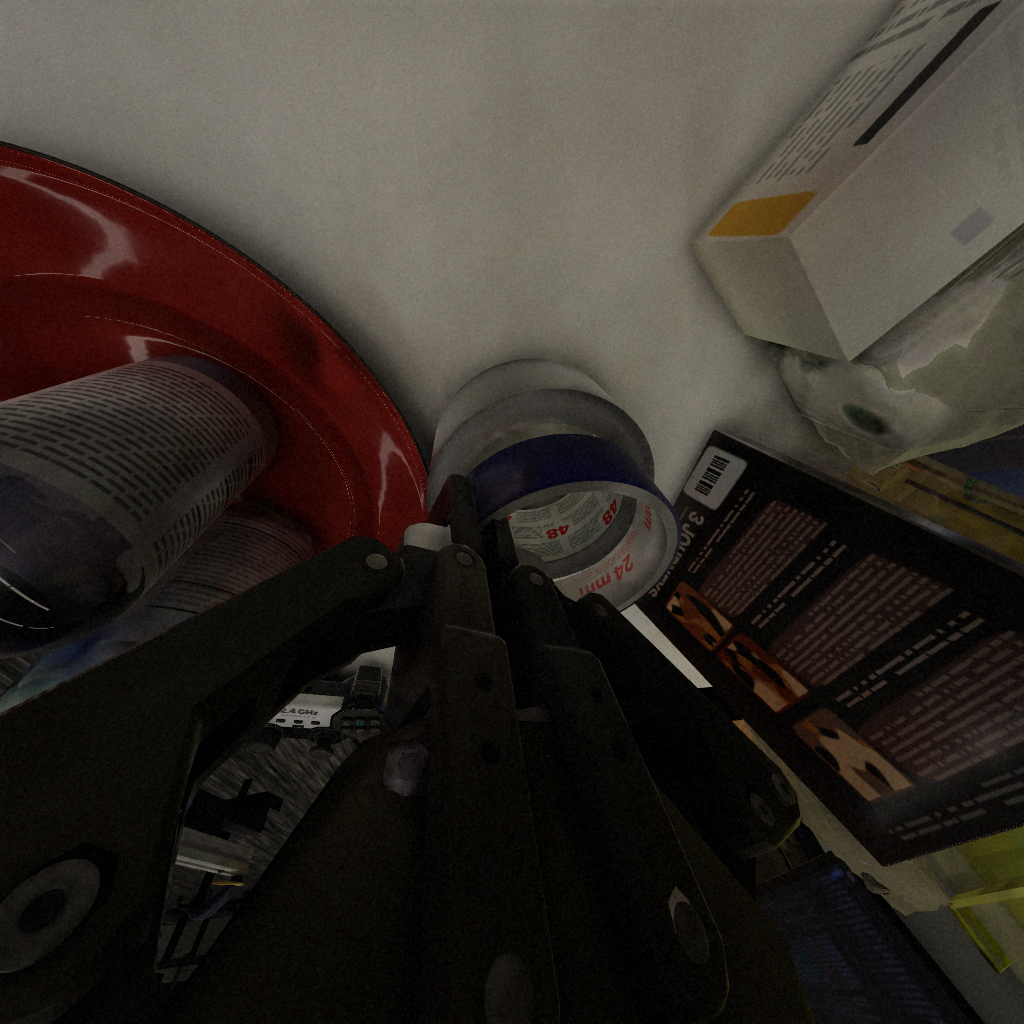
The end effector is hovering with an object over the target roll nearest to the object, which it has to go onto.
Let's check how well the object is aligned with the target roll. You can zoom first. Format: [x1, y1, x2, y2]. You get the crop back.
[400, 350, 790, 740]
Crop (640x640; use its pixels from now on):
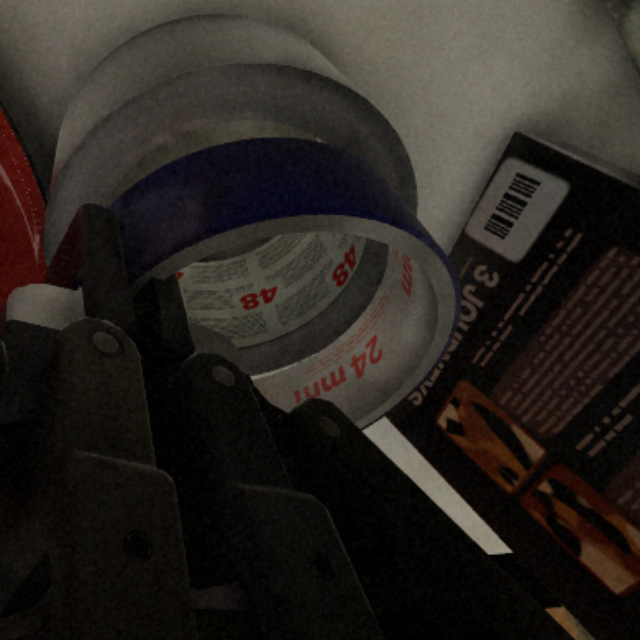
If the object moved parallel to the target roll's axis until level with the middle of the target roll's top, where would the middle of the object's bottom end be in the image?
[230, 253]
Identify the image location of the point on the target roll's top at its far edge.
[270, 373]
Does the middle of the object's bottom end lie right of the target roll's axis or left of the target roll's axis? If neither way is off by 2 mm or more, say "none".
none
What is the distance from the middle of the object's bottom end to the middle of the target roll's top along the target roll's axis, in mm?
17 mm
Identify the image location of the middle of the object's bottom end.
[242, 291]
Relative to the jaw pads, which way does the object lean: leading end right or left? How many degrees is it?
left, 1°
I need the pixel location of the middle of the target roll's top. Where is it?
[234, 251]
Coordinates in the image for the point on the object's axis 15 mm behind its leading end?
[257, 335]
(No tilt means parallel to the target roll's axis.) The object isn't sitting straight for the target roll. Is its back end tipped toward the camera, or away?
Away
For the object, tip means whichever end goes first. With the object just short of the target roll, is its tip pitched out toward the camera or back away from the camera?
Out toward the camera
